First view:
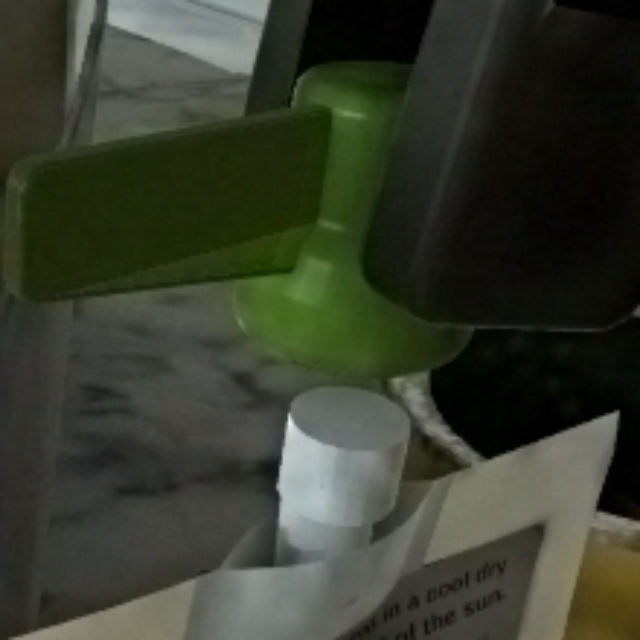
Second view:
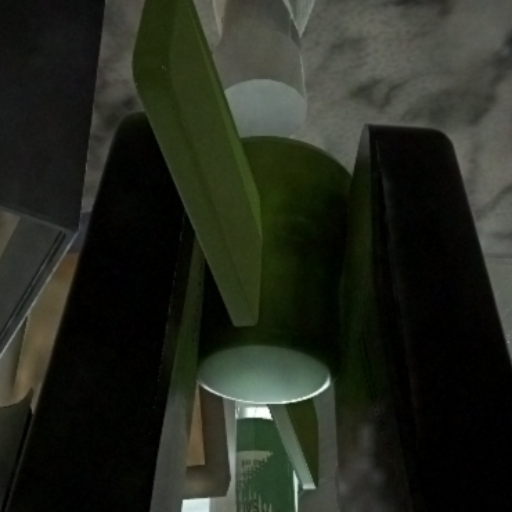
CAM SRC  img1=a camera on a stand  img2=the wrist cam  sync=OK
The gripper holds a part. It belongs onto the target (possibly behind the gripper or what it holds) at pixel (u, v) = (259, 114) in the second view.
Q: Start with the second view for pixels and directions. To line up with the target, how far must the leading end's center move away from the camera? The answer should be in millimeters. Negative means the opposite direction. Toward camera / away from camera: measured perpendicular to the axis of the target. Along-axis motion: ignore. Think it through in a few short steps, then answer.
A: The second view: leading end at [266, 184], target at [259, 114]
The first view: leading end at [347, 343], target at [350, 417]
Let g be the gap along the axis, d the offset away from the second view's camera, and s the offset to the right in the second view
s ≈ 0.4 mm
In the second view it looks 6.9 mm out along the axis: 0.73 g + 0.68 d = 6.9
In the first view it looks 5.5 mm out along the axis: 0.86 g - 0.35 d - 0.37 s = 5.5
Solving: g = 7.4 mm, d = 2.2 mm
Answer: -2.2

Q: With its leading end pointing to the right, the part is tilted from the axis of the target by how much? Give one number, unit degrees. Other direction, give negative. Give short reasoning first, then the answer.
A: Leading end at [266, 184]
20 mm back along its center line: [259, 371]
If it were straight, that would be at [276, 375]
The difference has a component of 17.0 px to the left
At about 12.06 px/mm, that's 17.0 / 12.06 = 1.4 mm
Its tail end leans asin(1.4 / 20) = 4° that way, so its leading end points to the right
Answer: 4

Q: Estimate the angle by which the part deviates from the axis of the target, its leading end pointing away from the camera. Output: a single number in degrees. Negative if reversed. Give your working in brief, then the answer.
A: If it were straight, the part would be seen about 52° from end-on
It's seen about 50° from end-on
Its tail end leans 52 - 50 = 2° nearer to the camera, so its leading end points further from the camera
Answer: 2

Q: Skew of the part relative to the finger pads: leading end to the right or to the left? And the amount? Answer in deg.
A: 0°
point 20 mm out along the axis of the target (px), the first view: [392, 184]
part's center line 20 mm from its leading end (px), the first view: [387, 84]
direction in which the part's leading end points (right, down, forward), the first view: [-0.05, 0.87, 0.49]
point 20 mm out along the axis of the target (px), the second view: [266, 285]
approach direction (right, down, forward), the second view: [-0.01, -0.81, 0.58]
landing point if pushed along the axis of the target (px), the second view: [264, 128]
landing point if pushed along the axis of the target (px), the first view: [332, 425]
